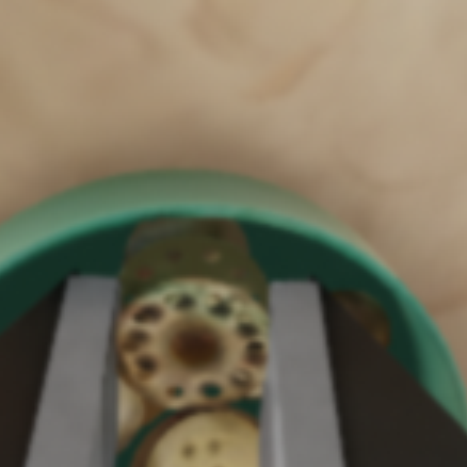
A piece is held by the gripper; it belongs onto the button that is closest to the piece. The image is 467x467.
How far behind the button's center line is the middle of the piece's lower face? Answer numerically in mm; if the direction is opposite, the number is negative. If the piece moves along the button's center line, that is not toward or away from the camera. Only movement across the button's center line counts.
1.6
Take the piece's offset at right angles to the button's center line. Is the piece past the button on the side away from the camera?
Yes
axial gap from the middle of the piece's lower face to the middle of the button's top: 7.9 mm
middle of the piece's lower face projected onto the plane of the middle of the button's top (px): x=184, y=277
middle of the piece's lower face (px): x=192, y=298
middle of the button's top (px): x=187, y=264
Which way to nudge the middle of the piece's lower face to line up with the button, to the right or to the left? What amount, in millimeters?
right, 1.0 mm
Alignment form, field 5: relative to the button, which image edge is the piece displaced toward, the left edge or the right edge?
Left edge
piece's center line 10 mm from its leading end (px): x=190, y=345
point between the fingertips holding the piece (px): x=190, y=371
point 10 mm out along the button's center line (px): x=198, y=291
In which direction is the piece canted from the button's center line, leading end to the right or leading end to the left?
right
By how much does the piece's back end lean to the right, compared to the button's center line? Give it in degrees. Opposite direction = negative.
-13
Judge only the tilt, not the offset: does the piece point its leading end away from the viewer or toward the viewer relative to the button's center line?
toward
